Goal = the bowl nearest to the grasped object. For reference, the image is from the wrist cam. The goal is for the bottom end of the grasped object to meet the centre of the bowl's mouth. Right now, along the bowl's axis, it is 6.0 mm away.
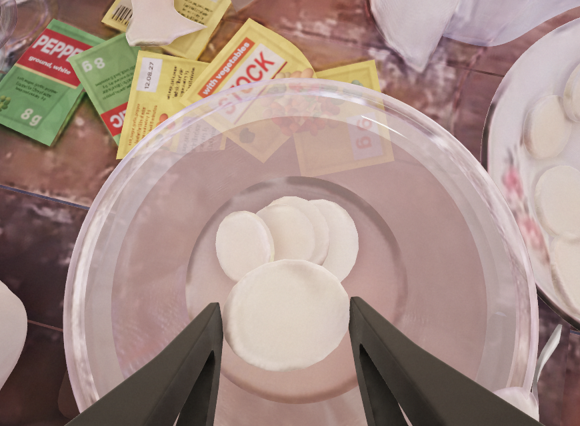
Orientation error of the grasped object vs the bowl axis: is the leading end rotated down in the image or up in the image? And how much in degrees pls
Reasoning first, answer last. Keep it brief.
Leading end at (286, 312)
10 mm back along its center line: (285, 323)
If it were straight, that would be at (285, 317)
The difference has a component of 6.2 px down in the image
At about 3.19 px/mm, that's 6.2 / 3.19 = 1.9 mm
Its tail end leans asin(1.9 / 10) = 11° that way, so its leading end points up in the image
So: 11° up
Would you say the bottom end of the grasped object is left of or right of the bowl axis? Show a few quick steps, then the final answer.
Leading end at (286, 312), bowl at (297, 294)
Gap along the axis ≈ 6.0 mm
Pushed straight in, it lands at (286, 310)
Its miss has a component of 11.0 px left
Scale that way ≈ 2.66 px/mm
Offset = 11.0 / 2.66 = 4.1 mm
So: left
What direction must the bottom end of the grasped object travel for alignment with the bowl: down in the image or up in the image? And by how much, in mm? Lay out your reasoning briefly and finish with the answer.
Leading end at (286, 312), bowl at (297, 294)
Gap along the axis ≈ 6.0 mm
Pushed straight in, it lands at (286, 310)
Its miss has a component of 16.4 px down in the image
Scale that way ≈ 2.74 px/mm
Offset = 16.4 / 2.74 = 6.0 mm
So: 6.0 mm up
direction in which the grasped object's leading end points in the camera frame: [0.01, -0.04, 1.00]
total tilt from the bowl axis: 11°
